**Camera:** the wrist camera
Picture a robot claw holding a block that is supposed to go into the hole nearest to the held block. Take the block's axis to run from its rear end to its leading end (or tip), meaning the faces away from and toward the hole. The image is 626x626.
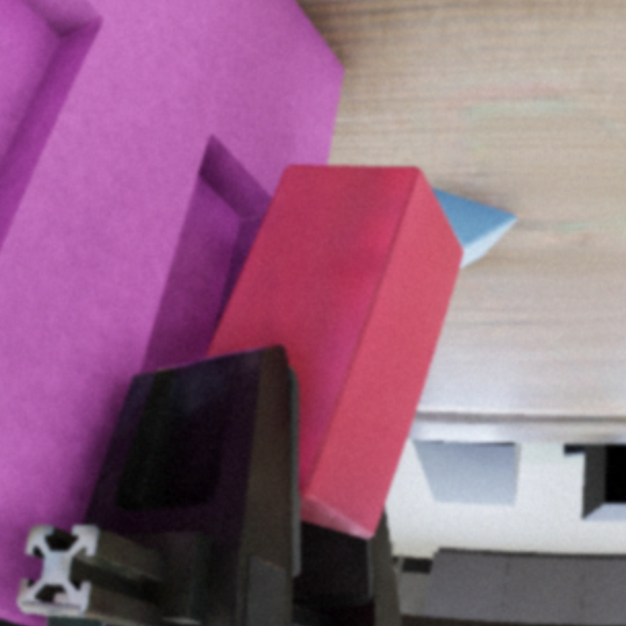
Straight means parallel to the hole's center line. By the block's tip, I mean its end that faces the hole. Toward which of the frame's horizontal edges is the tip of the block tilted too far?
Toward the top edge
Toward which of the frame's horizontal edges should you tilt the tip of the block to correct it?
Toward the bottom edge
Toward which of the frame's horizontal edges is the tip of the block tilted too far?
Toward the top edge
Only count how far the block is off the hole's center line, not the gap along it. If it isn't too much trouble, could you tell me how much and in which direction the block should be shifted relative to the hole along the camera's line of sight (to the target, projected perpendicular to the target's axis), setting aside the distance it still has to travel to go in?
2 mm away from the camera
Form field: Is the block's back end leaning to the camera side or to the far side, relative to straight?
The back end leans 2.1° to the camera side.
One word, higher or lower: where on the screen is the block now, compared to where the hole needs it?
lower
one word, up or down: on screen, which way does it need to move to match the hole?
up
